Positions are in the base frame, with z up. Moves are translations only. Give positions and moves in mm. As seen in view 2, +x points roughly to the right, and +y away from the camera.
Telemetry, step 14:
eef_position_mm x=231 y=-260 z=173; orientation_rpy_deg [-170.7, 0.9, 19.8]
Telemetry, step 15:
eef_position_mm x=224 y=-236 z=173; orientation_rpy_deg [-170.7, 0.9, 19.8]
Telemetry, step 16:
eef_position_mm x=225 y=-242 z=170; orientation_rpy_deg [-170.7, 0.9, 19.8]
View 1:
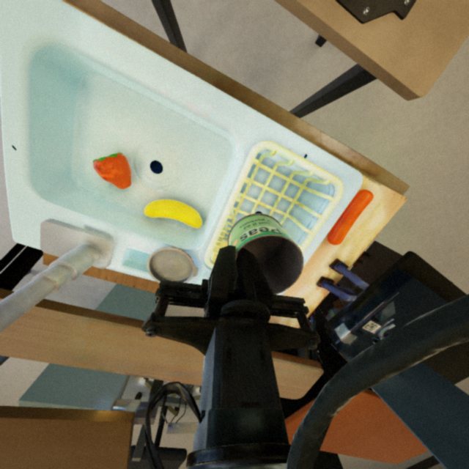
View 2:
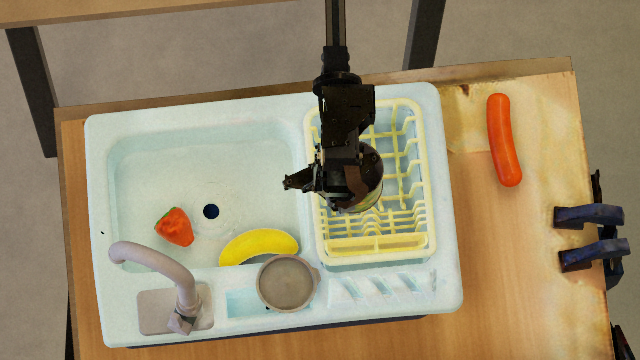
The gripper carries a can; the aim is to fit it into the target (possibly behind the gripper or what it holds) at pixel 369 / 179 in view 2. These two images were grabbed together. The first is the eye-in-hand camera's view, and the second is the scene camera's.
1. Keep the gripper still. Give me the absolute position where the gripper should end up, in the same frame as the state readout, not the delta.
x=225 y=-242 z=170
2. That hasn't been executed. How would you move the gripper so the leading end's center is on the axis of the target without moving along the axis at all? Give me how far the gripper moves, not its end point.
x=19 y=16 z=0
